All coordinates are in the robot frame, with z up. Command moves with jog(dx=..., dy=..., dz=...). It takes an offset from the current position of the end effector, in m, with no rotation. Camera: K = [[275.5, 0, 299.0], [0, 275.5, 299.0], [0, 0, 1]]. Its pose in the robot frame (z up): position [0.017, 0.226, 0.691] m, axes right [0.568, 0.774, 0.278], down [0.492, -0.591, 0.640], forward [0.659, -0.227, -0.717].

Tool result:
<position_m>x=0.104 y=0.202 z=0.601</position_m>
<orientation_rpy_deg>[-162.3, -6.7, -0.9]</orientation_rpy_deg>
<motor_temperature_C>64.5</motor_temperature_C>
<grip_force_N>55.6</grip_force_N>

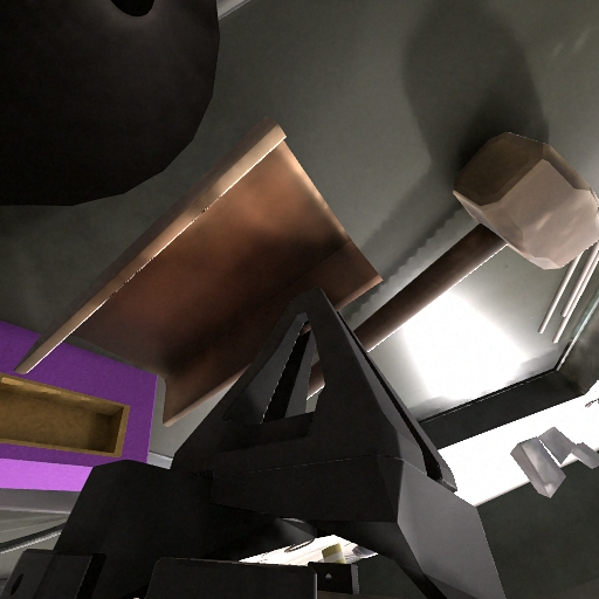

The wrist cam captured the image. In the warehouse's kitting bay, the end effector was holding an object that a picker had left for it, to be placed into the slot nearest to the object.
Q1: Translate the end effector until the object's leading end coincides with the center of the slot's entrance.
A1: jog(dx=0.008, dy=-0.068, dz=-0.015)
